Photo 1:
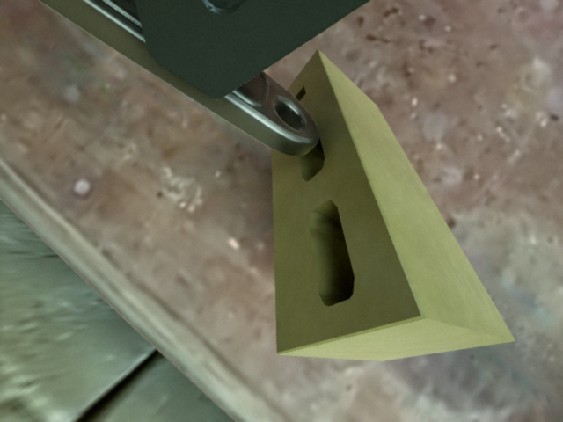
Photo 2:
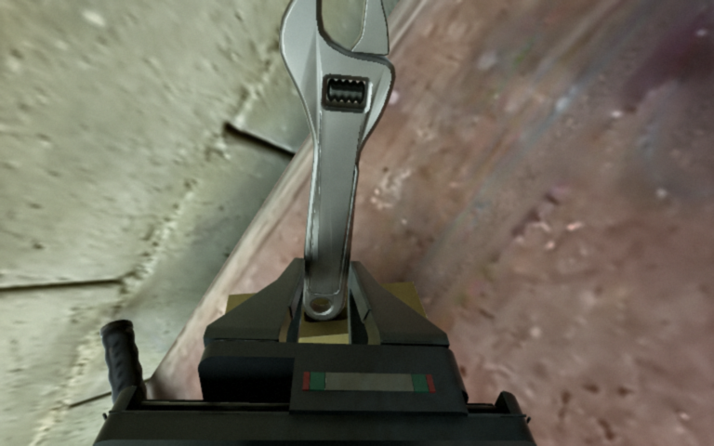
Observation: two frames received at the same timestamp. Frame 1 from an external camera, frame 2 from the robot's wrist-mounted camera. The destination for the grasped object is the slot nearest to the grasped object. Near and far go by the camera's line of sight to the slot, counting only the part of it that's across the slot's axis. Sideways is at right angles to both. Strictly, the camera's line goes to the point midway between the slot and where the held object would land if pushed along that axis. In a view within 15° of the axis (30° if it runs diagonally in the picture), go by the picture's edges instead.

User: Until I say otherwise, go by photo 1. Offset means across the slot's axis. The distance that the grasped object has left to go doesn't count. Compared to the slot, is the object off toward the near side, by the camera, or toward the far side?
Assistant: Toward the near side, 4.8 mm.

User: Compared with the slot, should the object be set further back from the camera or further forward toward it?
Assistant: Further back

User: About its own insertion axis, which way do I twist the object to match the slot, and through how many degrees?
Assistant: Counterclockwise, through 5 degrees.

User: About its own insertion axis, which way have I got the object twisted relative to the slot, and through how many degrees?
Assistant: Clockwise, through 5 degrees.

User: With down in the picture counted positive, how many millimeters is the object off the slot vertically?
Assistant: -2.7 mm

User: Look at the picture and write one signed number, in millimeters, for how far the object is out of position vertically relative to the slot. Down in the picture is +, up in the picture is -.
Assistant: -2.7 mm

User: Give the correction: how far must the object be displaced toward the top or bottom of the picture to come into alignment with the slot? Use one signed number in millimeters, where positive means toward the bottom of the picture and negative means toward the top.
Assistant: +2.7 mm

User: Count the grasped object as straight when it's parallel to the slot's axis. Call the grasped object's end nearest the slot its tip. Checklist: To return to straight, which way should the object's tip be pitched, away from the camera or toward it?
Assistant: The tip should be pitched 4° away from the camera.

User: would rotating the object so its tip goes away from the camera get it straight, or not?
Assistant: yes

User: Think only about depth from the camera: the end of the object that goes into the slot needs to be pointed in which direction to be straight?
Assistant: Away from the camera
